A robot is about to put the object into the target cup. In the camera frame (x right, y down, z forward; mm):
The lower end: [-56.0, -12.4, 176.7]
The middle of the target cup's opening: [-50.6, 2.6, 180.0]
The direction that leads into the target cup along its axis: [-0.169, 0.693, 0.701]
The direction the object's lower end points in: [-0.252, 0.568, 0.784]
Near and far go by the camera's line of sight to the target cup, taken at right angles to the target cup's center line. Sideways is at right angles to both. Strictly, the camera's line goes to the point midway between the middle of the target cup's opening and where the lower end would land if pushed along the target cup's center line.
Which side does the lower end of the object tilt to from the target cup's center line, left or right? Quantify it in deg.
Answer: 2.8° left
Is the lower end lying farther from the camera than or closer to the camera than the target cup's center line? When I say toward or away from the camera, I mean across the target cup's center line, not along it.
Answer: Farther
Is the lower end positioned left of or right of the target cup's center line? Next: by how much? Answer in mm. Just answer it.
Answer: 5.2 mm left
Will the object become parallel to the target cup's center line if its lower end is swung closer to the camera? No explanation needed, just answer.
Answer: Yes
